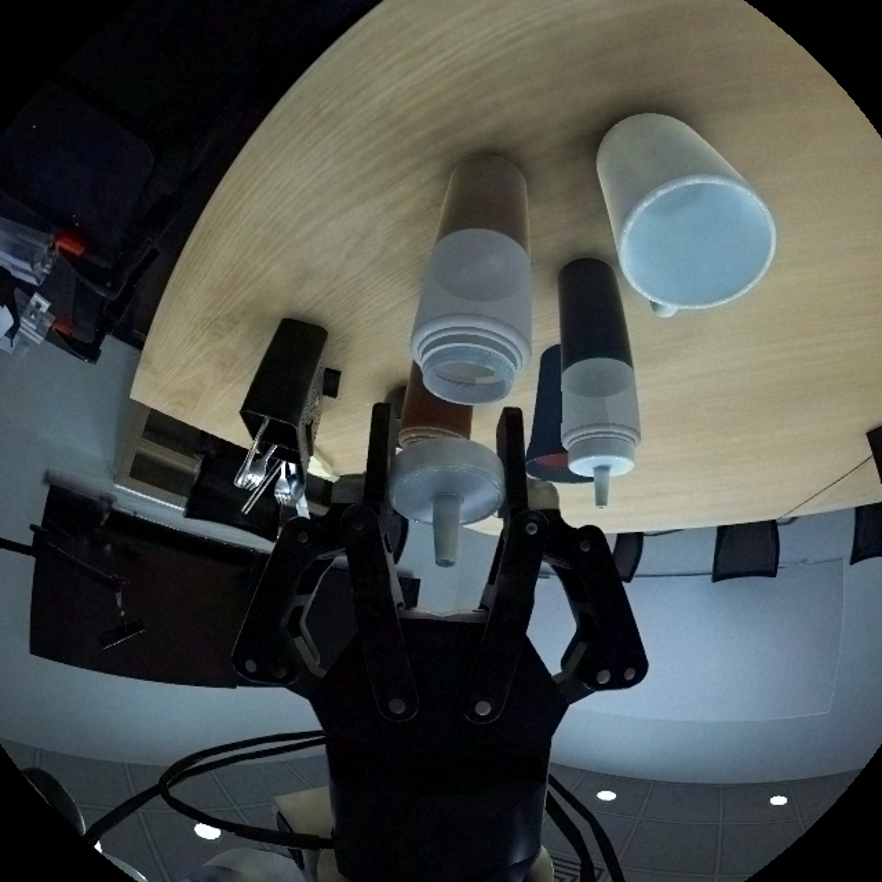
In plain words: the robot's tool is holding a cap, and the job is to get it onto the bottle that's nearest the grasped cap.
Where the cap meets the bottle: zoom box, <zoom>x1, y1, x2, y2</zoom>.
<zoom>320, 300, 600, 580</zoom>
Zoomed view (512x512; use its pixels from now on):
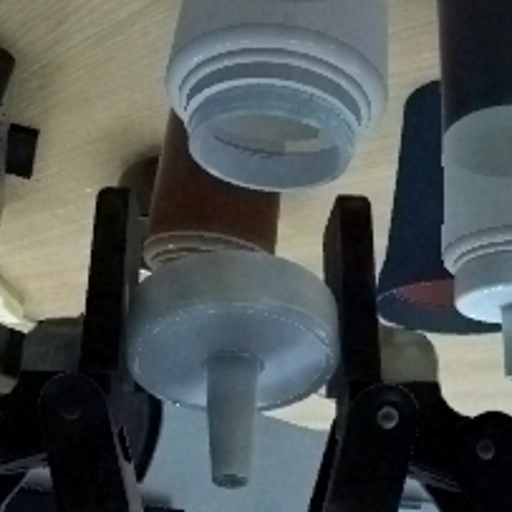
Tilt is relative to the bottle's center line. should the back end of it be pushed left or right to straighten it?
left
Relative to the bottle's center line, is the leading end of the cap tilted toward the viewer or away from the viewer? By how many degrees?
away, 20.6°
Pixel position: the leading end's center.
[232, 318]
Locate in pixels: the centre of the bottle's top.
[268, 155]
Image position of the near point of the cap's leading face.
[235, 248]
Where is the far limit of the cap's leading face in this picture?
[230, 373]
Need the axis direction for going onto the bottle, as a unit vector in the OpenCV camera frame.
[0.13, -0.93, 0.35]
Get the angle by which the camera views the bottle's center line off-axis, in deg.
60.2°
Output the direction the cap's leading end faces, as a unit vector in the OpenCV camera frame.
[0.01, -0.75, 0.66]
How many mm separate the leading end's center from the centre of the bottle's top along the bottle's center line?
35 mm
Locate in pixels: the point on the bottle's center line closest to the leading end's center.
[249, 317]
